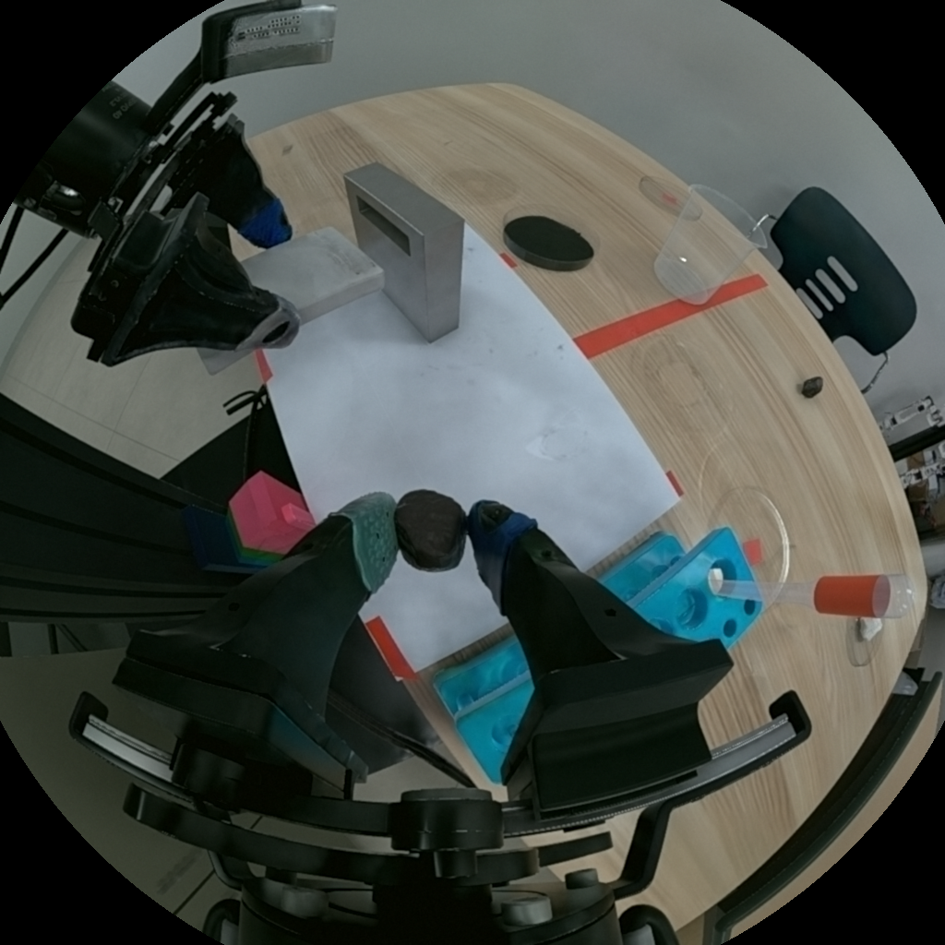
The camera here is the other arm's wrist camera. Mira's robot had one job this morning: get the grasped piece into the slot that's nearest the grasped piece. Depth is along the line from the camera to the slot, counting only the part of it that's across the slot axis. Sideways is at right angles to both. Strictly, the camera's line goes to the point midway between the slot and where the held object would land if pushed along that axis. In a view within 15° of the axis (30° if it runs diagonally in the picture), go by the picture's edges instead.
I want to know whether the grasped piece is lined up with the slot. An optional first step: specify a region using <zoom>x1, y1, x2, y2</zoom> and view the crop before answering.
<zoom>240, 170, 470, 400</zoom>
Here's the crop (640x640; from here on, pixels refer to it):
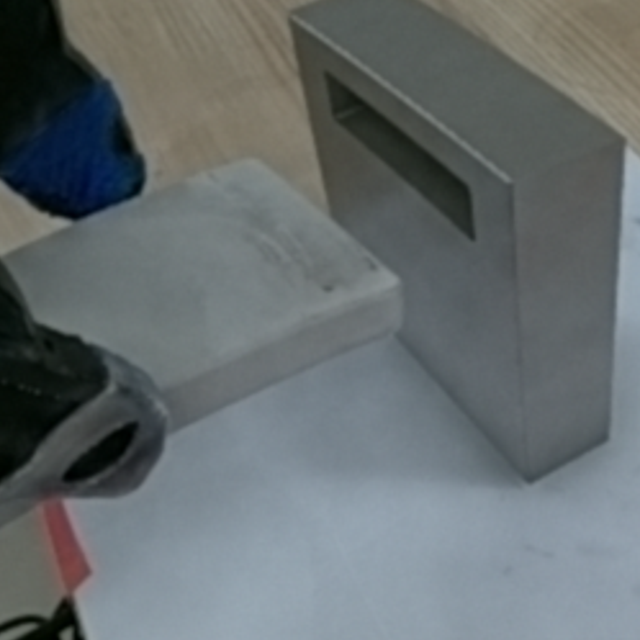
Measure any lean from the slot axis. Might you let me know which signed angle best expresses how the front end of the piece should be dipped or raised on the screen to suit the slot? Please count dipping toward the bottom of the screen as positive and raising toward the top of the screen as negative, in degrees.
-7°
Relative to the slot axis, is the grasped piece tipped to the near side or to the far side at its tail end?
near side
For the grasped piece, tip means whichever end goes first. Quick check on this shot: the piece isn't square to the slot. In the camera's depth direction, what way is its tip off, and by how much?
Away from the camera, 11°
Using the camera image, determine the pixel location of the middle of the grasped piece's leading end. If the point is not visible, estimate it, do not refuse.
(327, 234)
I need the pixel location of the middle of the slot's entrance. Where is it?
(393, 147)
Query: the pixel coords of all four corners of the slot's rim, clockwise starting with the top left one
(322, 67), (470, 186), (476, 244), (332, 118)
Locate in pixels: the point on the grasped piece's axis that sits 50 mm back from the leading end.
(105, 324)
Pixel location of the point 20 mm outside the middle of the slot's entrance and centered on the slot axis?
(309, 186)
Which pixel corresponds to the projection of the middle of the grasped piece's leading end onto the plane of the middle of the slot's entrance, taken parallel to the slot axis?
(415, 192)
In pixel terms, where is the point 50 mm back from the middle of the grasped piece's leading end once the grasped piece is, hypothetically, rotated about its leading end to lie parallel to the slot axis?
(112, 353)
